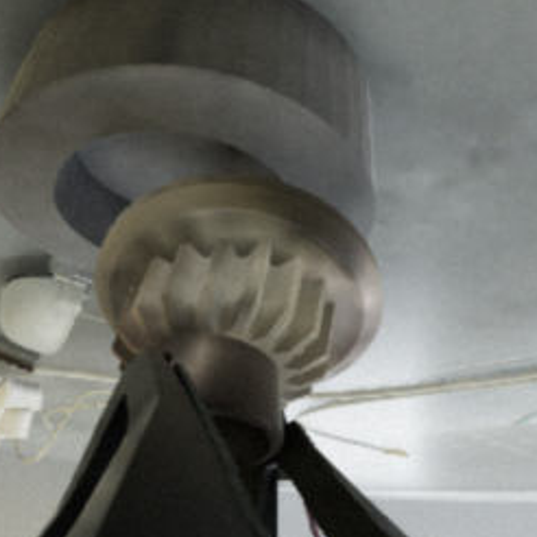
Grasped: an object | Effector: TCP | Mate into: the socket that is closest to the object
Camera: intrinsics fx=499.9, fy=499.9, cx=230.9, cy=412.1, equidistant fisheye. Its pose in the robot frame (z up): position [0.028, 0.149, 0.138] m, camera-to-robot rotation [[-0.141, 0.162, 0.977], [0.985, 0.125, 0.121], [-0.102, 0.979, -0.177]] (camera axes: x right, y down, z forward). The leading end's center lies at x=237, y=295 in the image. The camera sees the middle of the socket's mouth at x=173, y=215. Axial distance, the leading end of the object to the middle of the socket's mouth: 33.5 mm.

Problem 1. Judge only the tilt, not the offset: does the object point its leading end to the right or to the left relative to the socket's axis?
right
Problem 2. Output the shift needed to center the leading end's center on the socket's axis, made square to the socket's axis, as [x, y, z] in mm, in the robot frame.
[17.0, -22.1, 0.0]
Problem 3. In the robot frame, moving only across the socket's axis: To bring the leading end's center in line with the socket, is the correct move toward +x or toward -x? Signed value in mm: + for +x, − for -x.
17.0
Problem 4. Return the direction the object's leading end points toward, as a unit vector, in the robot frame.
[0.33, 0.09, -0.94]
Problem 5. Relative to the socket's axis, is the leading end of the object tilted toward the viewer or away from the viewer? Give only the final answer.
away
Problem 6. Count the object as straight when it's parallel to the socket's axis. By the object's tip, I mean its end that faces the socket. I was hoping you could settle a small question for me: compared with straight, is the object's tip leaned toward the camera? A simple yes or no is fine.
No
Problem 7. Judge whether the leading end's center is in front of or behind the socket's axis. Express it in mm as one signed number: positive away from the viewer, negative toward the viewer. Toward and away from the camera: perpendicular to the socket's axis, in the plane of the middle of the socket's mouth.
-16.5
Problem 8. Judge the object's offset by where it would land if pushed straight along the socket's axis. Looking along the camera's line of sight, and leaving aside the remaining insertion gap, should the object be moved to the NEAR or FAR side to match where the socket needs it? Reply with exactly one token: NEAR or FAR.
FAR
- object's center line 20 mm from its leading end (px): x=226, y=352
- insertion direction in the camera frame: [0.10, -0.98, 0.18]
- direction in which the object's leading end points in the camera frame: [0.14, -0.85, 0.50]
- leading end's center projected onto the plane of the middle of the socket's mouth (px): x=248, y=197
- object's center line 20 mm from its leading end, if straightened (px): x=230, y=364
